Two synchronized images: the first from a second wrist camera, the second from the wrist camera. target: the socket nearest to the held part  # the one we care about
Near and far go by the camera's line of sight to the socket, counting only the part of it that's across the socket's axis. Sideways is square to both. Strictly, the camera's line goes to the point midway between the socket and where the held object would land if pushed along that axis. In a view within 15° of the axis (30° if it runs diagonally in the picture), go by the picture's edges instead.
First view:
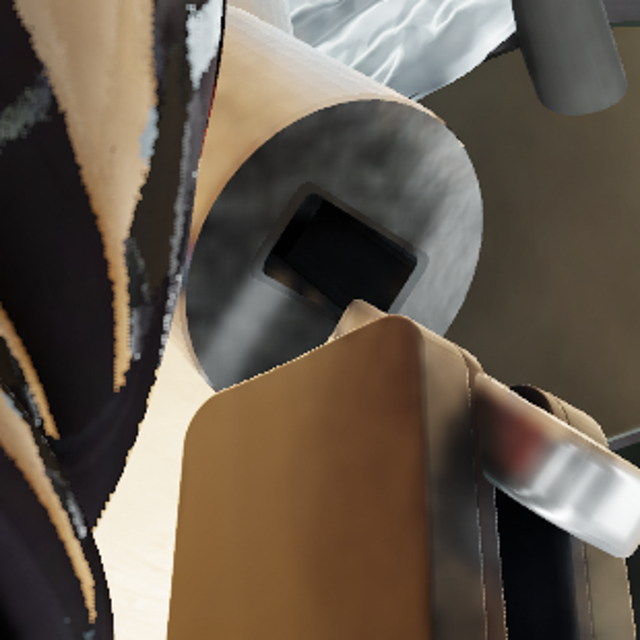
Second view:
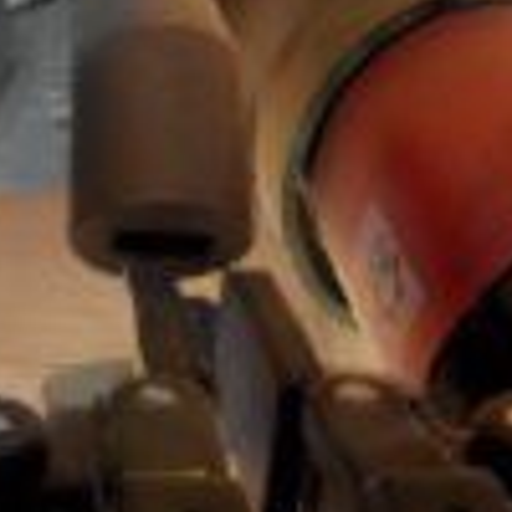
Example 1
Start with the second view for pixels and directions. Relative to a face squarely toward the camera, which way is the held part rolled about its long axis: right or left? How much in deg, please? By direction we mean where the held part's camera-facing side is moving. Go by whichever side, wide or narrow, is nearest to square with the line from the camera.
Hard to tell from this view: probably between 15 degrees left and 16 degrees right. A closer look or another angle would help.
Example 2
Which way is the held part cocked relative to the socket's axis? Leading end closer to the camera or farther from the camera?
Closer
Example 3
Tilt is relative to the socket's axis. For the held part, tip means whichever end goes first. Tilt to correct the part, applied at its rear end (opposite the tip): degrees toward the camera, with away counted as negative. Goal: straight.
5°
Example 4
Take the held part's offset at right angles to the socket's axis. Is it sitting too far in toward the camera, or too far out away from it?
Too far in toward the camera
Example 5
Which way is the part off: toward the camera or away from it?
Toward the camera, 2.7 mm.
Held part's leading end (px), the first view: (370, 344)
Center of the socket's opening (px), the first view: (342, 264)
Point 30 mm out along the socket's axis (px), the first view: (592, 458)
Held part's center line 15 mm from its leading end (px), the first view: (501, 431)
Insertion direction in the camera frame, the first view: [-0.47, -0.27, 0.84]
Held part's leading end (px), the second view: (184, 299)
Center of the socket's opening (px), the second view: (161, 243)
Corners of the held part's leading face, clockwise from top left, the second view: (154, 292), (219, 294), (212, 304), (148, 303)
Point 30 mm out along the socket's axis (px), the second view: (164, 429)
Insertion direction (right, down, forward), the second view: [0.04, -0.91, 0.42]
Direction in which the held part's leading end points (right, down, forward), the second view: [0.02, -0.94, 0.34]
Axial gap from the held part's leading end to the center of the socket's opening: 10.5 mm
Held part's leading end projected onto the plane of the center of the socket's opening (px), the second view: (182, 235)
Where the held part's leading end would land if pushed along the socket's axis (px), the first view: (299, 284)
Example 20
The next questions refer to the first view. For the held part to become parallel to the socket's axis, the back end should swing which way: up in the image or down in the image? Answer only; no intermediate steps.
Down
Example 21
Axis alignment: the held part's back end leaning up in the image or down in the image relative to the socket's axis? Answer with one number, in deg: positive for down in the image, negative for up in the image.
-5
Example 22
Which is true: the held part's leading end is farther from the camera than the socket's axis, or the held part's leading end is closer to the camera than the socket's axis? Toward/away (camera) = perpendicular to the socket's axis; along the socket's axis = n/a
Closer
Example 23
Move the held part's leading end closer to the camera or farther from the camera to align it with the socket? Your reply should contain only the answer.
Farther
